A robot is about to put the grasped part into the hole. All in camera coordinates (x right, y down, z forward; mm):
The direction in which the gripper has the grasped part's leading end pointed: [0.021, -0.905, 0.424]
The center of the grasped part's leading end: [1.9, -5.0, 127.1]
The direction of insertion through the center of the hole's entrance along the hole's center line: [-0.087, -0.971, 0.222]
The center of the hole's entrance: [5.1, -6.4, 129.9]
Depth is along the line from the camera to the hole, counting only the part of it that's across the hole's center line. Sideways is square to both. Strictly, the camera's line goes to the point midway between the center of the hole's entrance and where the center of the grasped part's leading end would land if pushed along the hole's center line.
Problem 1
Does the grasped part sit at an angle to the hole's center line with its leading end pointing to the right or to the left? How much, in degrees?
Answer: 5.4° right
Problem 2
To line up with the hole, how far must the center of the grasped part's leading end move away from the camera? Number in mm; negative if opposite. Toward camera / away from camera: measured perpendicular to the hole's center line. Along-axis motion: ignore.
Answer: +2.6
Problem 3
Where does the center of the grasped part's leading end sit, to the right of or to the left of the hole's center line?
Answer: Left
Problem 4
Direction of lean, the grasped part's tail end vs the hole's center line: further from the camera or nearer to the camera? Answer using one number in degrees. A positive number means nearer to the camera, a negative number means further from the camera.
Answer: +12.6
